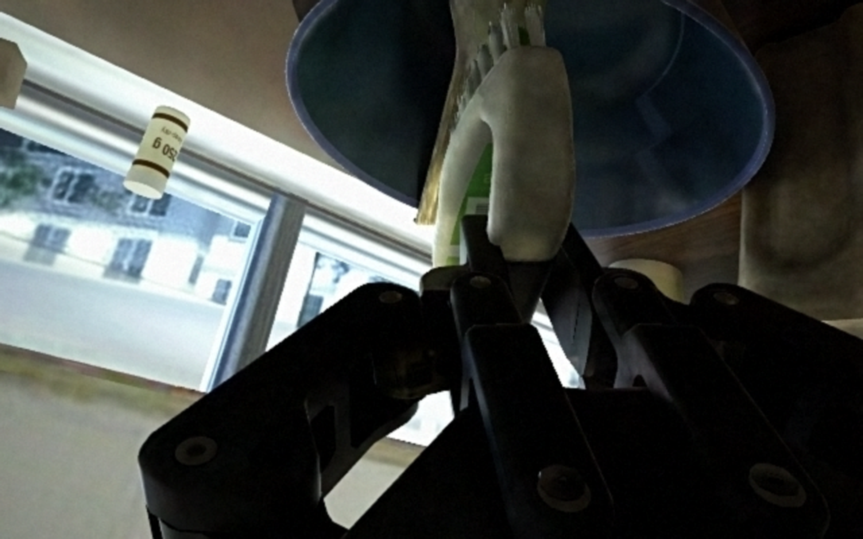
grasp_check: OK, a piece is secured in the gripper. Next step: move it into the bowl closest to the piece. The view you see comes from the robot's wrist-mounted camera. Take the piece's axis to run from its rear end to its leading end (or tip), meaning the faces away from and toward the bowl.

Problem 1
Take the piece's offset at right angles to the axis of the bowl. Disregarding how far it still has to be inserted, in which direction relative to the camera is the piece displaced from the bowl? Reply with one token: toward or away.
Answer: toward

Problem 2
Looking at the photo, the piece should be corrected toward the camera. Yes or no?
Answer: No

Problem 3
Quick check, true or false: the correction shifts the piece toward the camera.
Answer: False

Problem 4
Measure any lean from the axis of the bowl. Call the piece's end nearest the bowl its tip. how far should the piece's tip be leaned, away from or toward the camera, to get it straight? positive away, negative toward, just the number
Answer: -11°

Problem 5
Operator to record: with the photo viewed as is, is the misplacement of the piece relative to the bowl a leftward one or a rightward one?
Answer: Leftward

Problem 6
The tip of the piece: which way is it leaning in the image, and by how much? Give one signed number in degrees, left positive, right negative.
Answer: 12°

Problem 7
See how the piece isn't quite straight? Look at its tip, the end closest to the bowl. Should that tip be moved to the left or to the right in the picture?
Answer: Right

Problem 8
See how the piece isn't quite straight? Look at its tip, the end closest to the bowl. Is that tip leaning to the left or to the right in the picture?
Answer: Left
